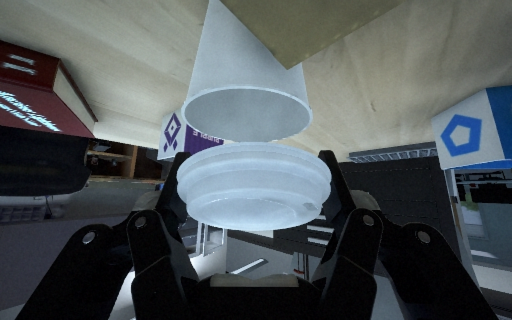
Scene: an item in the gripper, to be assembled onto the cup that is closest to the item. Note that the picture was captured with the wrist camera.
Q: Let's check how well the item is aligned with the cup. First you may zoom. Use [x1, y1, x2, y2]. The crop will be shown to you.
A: [110, 40, 390, 320]
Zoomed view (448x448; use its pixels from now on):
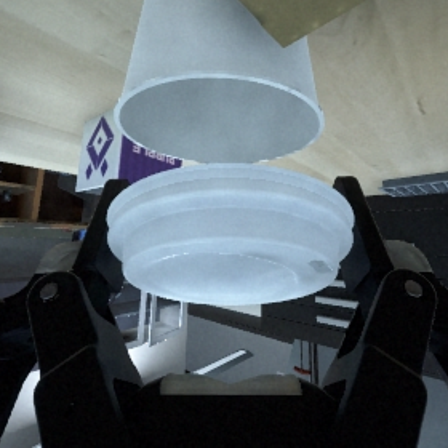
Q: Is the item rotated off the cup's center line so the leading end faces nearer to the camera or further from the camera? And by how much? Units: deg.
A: 24.0° further
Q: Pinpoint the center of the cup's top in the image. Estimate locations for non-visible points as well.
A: (221, 135)
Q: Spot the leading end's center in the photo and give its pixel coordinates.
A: (230, 239)
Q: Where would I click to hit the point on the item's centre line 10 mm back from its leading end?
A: (230, 266)
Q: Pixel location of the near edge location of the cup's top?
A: (218, 73)
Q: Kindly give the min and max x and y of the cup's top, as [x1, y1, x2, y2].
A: [113, 73, 324, 164]
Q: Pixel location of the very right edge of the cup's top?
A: (318, 138)
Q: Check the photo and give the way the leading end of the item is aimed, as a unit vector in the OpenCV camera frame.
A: [0.00, -0.82, 0.57]
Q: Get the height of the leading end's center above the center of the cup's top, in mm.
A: 39.6
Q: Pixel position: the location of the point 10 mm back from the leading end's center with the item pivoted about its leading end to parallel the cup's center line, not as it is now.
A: (230, 267)
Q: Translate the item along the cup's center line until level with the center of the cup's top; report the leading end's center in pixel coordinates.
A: (232, 135)
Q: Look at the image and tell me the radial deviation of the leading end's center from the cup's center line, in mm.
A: 4.5
